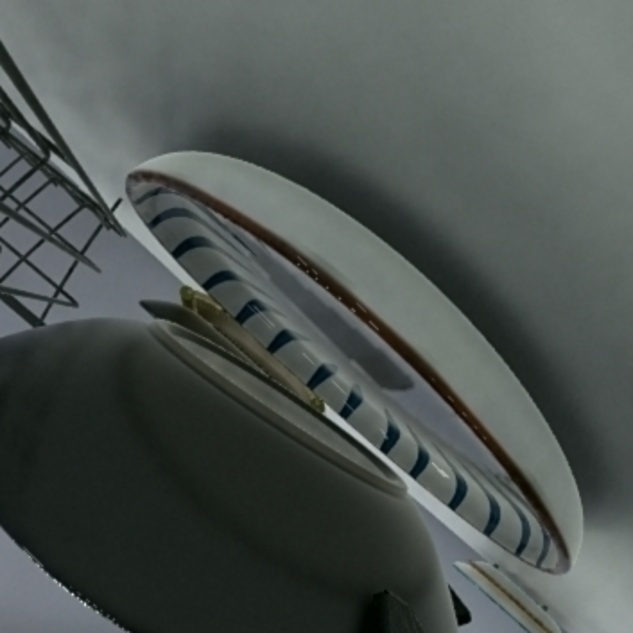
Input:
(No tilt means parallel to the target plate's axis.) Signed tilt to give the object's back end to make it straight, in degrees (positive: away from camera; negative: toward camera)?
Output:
-6°
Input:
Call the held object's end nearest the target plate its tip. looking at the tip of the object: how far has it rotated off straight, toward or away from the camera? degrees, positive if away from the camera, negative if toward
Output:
-6°
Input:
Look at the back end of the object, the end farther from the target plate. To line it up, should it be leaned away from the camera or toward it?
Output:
Toward it
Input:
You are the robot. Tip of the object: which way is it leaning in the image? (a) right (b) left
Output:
b
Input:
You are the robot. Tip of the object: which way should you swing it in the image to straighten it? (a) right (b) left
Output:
a
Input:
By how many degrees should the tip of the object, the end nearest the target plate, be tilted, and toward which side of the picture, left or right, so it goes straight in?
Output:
7° to the right
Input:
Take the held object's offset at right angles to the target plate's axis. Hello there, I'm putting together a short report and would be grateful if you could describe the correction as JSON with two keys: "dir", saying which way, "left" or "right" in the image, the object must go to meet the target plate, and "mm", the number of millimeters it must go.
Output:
{"dir": "right", "mm": 10.2}
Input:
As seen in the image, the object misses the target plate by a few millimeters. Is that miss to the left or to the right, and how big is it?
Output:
To the left, 10.2 mm
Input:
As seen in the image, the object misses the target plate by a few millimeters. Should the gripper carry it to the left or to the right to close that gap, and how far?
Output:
To the right, 10.2 mm
